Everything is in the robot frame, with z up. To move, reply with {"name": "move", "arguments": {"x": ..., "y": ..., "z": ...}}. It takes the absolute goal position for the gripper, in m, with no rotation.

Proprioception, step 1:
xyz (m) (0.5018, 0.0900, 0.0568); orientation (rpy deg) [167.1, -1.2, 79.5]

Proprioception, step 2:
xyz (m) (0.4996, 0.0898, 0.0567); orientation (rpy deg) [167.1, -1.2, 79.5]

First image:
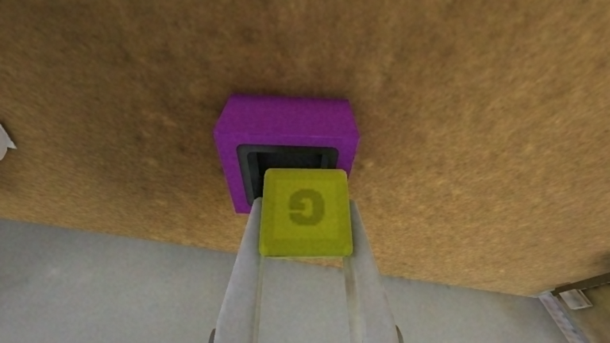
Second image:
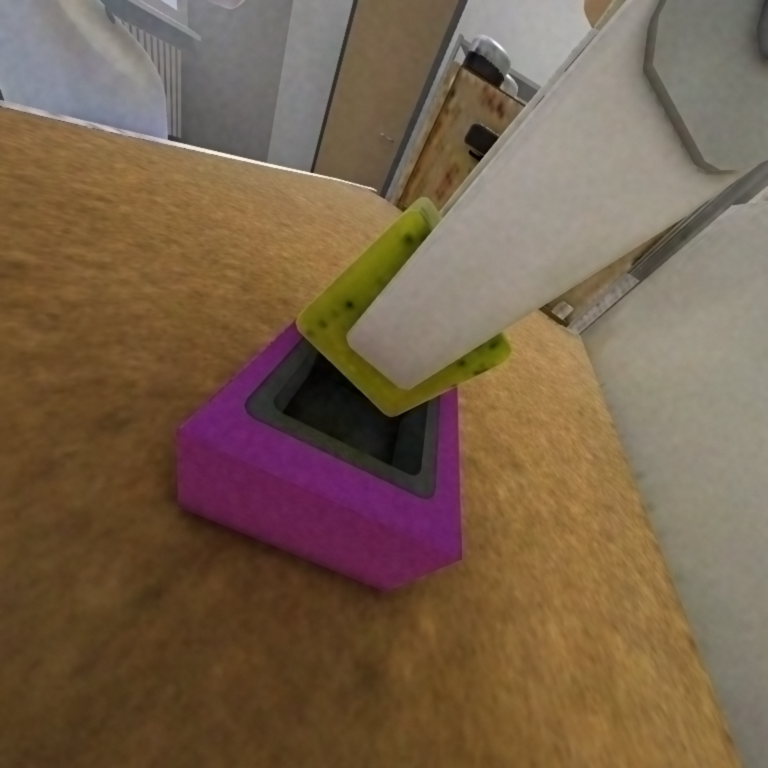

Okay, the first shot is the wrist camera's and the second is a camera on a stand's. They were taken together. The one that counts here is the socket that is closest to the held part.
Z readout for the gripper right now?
0.0567
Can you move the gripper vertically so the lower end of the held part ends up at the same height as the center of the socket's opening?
{"name": "move", "arguments": {"x": 0.4996, "y": 0.0898, "z": 0.0490}}
